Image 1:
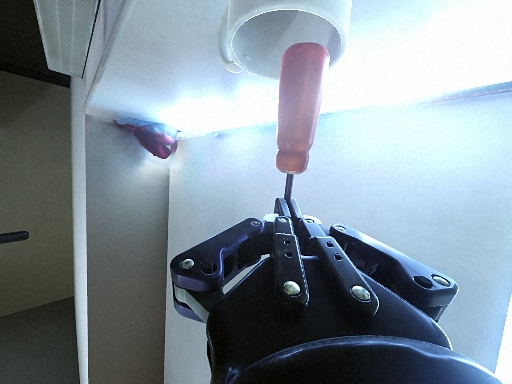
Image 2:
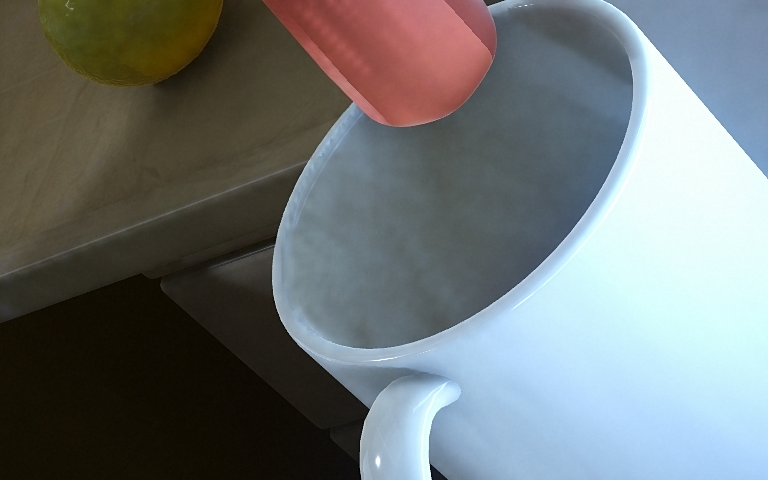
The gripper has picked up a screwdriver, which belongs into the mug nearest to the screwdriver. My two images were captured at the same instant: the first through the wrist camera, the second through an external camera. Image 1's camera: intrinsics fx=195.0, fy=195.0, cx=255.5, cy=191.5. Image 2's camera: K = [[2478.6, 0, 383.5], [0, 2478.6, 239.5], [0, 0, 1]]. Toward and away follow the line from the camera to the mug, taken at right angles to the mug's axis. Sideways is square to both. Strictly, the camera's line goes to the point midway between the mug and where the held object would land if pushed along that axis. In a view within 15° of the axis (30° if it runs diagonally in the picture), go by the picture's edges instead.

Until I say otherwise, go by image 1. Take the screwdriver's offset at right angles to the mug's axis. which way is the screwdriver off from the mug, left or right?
right
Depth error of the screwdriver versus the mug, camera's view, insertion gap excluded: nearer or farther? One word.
nearer
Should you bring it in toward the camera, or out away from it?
Out away from it
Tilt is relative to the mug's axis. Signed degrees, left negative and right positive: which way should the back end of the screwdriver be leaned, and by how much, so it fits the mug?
+2°
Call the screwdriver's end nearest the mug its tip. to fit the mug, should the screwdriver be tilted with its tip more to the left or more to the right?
left
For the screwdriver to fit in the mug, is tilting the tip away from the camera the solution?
Yes
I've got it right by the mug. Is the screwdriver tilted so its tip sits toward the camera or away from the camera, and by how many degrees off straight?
Tip toward the camera, 9°
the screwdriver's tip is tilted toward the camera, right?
yes
